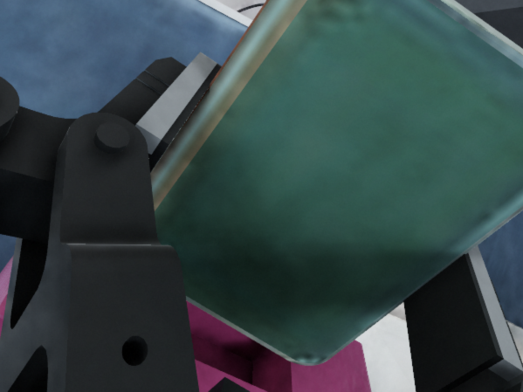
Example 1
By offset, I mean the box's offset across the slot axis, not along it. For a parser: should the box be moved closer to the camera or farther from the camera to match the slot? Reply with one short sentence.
It should be moved farther from the camera.
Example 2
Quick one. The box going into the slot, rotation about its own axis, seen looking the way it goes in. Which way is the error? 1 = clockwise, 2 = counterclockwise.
1
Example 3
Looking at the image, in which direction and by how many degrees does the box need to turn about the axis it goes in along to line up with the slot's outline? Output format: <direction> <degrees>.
counterclockwise 9
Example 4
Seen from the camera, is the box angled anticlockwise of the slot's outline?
No
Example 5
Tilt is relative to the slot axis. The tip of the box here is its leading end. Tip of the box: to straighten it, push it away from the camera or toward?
Toward
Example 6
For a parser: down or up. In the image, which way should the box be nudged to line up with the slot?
down
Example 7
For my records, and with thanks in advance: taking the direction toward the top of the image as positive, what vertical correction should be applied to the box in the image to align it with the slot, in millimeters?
-6.5 mm
